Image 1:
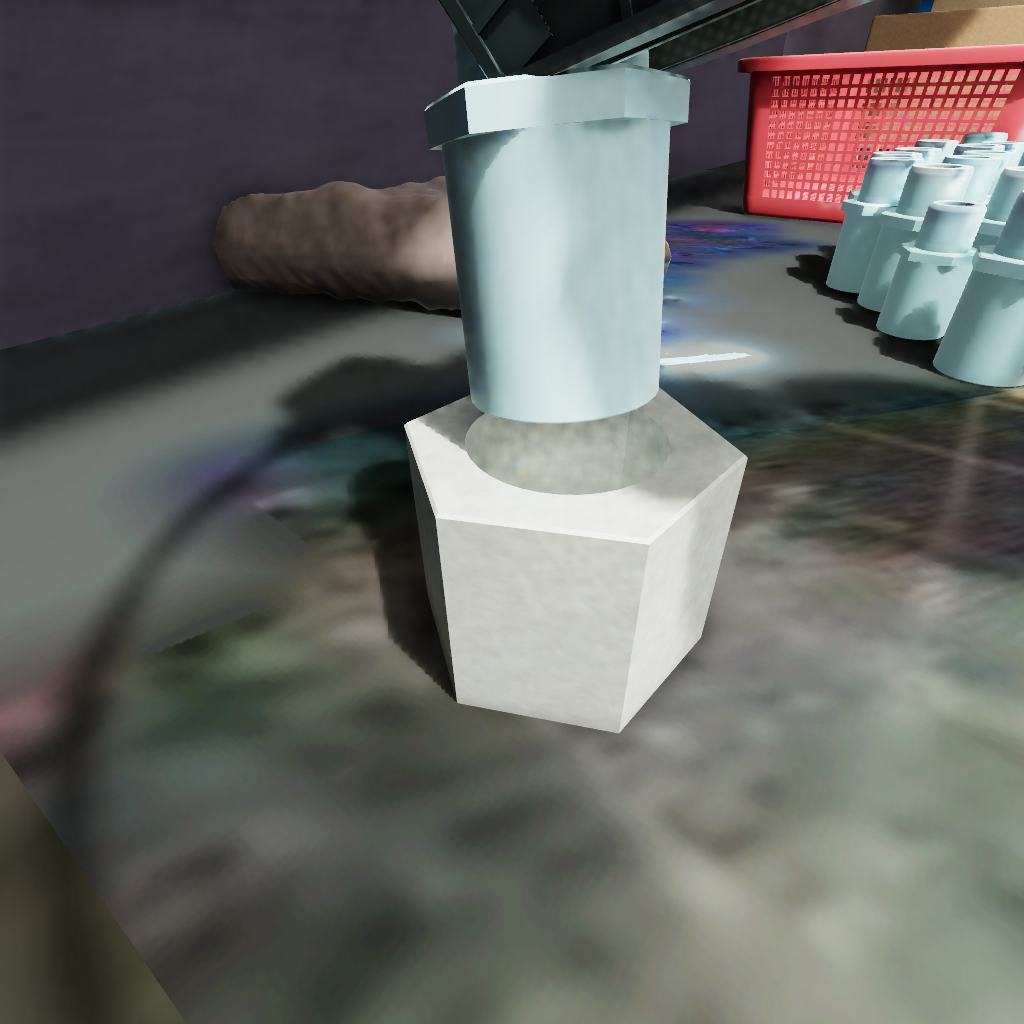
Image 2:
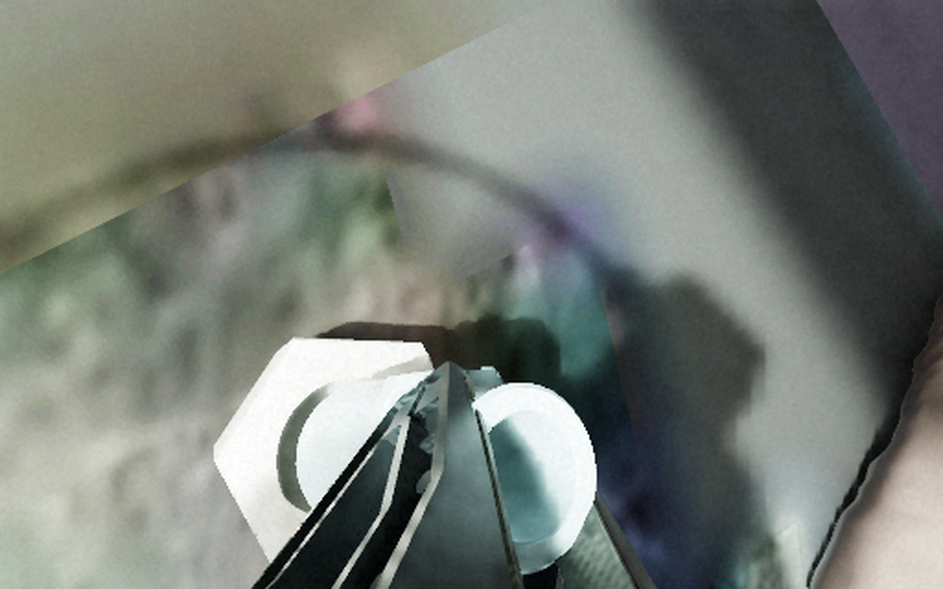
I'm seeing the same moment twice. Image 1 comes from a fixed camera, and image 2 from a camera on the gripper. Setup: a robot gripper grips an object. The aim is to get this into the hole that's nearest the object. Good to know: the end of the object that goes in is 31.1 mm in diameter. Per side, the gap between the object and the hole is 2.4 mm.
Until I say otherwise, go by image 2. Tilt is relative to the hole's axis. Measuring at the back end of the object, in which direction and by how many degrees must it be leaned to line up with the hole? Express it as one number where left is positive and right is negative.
+8°
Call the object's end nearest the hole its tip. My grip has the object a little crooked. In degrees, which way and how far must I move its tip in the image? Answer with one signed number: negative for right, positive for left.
-8°
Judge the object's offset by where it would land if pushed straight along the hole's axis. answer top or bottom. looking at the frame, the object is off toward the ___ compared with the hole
top
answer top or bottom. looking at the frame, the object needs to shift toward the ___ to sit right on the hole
bottom
